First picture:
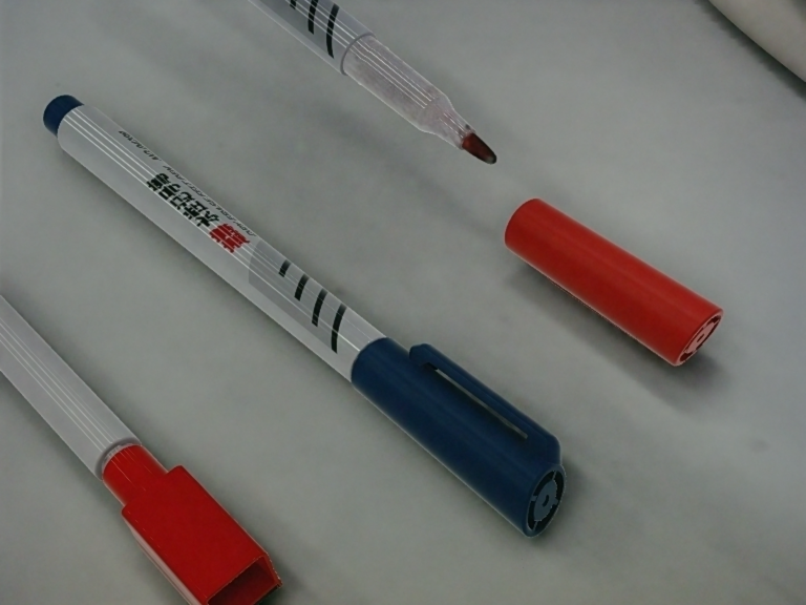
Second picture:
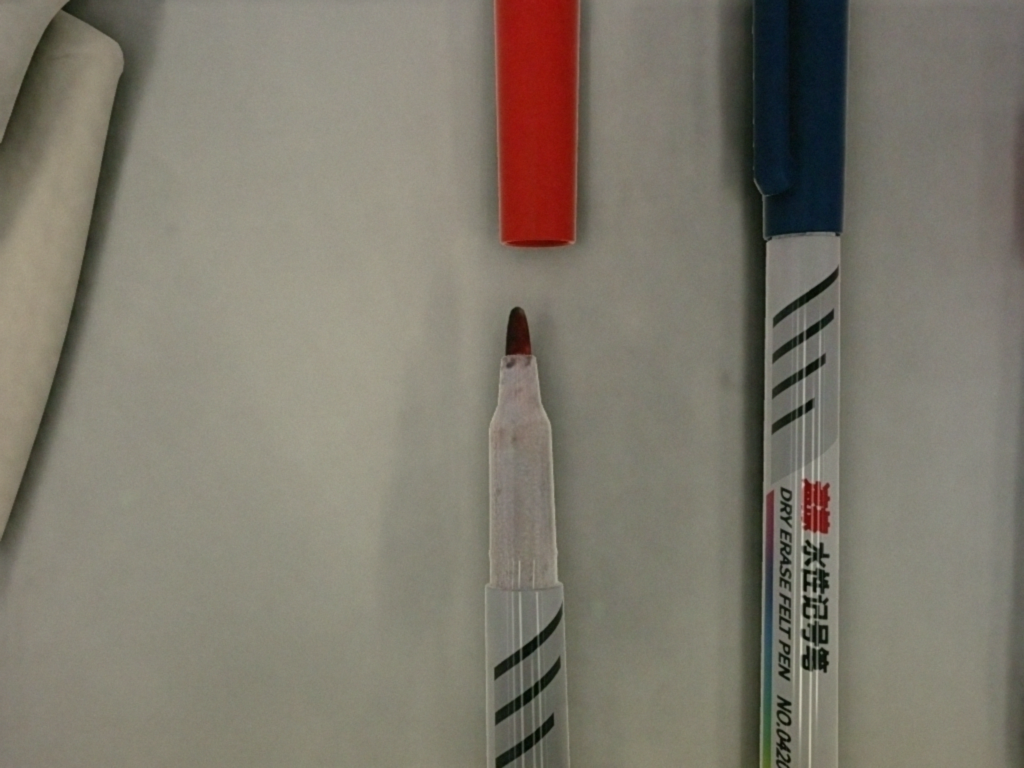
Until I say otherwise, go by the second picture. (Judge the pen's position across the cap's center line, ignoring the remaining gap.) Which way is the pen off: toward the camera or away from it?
Toward the camera, 7.9 mm.

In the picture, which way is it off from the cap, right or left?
left

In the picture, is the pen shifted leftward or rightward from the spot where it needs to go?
It's shifted leftward.

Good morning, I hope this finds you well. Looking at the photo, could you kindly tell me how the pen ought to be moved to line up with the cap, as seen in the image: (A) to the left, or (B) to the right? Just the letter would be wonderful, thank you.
B

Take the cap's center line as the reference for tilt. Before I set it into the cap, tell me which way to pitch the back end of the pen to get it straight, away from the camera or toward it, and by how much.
Away from the camera by 12.4°

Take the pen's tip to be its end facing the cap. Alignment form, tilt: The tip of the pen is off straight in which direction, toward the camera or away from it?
The tip is off straight by 12.4° away from the camera.

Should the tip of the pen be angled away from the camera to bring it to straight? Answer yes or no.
no
